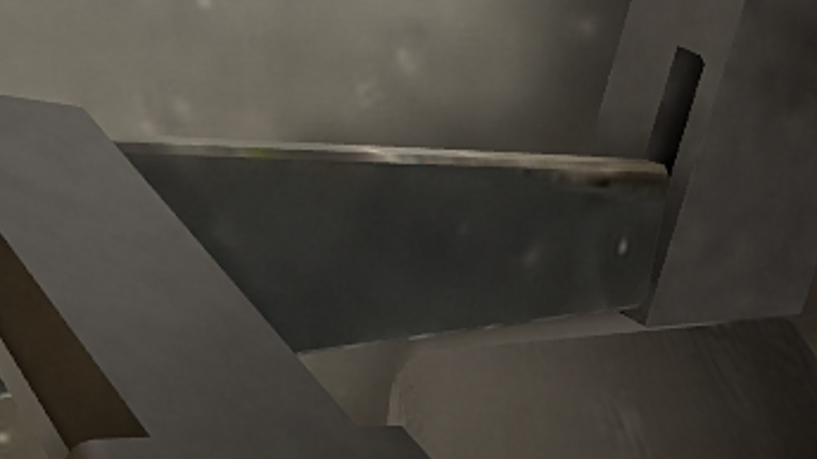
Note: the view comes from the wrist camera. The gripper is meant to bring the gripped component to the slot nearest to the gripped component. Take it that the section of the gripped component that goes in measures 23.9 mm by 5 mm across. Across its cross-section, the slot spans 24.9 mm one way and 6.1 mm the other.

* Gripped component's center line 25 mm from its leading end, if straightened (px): x=545, y=233
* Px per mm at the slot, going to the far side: 5.1
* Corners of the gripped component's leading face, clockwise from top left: x=650, y=160, x=675, y=166, x=650, y=304, x=625, y=296

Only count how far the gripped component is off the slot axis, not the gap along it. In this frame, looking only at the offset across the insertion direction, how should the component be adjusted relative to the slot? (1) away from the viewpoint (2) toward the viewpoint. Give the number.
2

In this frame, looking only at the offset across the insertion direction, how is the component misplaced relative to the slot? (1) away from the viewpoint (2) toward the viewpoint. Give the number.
1
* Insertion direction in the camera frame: [0.63, 0.00, 0.77]
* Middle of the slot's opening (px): x=669, y=126

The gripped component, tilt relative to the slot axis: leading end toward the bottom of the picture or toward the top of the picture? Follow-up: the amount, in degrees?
1.6° up
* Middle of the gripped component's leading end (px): x=650, y=232
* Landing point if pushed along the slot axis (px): x=658, y=232
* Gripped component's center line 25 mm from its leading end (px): x=550, y=238

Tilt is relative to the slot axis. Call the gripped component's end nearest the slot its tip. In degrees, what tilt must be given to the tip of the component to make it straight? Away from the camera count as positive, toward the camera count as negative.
-2.0°

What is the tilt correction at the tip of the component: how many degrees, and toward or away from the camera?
2.0° toward the camera
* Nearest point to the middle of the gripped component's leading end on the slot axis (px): x=661, y=126
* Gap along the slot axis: 2 mm

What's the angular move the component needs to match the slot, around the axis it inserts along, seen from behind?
7.4 degrees clockwise

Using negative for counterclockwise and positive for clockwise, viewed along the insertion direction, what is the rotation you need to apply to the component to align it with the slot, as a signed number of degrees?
+7.4°
